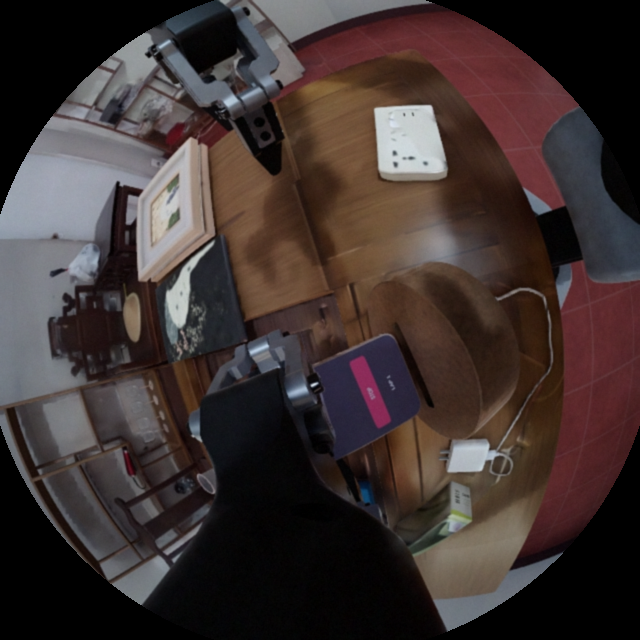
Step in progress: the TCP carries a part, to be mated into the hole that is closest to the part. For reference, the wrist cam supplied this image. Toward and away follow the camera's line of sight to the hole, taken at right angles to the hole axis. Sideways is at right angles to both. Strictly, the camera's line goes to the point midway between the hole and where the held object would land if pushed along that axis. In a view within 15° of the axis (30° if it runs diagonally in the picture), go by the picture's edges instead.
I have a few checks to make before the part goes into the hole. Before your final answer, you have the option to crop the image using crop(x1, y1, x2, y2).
crop(310, 280, 460, 430)
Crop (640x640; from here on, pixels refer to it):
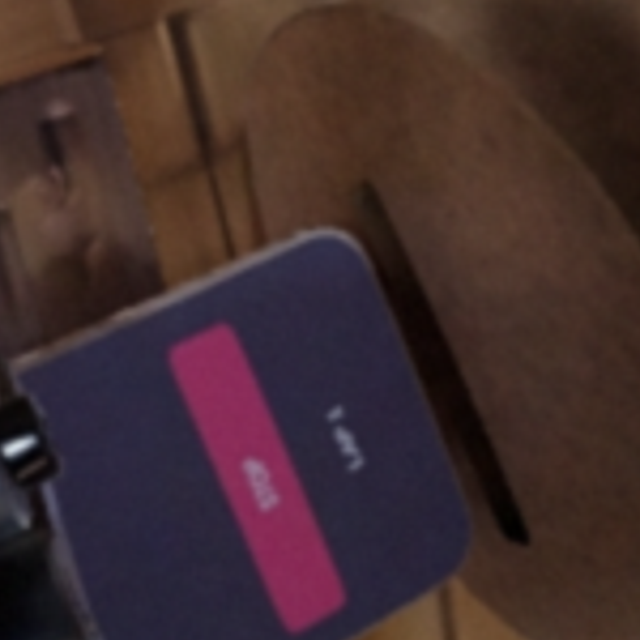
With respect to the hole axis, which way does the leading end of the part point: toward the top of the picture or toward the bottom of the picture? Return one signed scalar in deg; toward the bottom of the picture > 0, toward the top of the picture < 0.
1
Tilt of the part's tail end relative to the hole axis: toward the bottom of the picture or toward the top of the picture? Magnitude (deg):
up, 1 deg
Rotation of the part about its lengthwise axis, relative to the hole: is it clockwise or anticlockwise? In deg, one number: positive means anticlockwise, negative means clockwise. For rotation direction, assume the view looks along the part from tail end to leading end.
0
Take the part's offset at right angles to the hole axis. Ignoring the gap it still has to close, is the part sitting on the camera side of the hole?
No
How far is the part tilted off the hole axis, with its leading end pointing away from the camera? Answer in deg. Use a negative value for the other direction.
4
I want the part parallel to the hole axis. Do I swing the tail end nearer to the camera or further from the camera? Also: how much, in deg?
further, 4 deg
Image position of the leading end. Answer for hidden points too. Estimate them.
(417, 387)
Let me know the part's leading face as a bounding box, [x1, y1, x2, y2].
[345, 235, 483, 530]
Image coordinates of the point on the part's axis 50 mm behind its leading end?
(195, 509)
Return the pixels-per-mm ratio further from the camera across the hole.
2.1
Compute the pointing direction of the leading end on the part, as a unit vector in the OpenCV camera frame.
[0.90, -0.37, 0.21]
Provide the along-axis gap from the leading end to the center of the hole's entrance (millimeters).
3 mm
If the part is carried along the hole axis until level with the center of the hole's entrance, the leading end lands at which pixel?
(430, 379)
